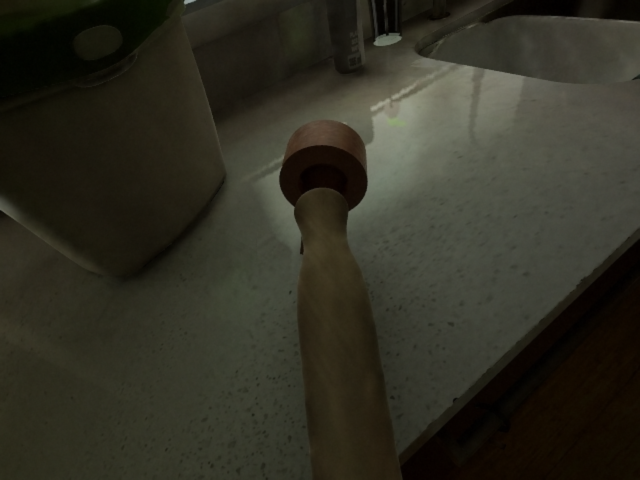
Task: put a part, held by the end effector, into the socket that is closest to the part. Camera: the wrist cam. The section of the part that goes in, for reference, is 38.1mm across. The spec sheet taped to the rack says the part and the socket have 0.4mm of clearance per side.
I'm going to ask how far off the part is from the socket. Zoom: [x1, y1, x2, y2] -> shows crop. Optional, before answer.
[120, 80, 470, 430]
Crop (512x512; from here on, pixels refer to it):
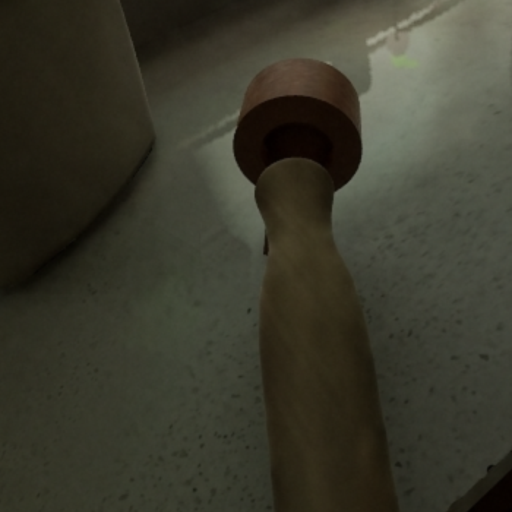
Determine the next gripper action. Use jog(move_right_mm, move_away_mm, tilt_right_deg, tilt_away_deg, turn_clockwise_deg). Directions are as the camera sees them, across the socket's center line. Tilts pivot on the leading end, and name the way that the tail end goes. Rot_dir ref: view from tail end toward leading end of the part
jog(0.1, 2.4, -8, 3, 0)
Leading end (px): [293, 184]
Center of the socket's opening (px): [297, 153]
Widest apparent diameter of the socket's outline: 74 px
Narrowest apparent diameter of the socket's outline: 59 px
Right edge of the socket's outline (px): [333, 157]
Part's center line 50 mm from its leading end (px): [303, 262]
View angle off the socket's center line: 38 degrees
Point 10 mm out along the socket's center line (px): [295, 165]
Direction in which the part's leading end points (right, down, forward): [-0.08, -0.71, 0.70]
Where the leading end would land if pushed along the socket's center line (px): [297, 150]
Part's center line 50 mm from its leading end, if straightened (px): [285, 265]
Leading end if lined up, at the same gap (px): [293, 188]
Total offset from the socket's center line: 2.4 mm
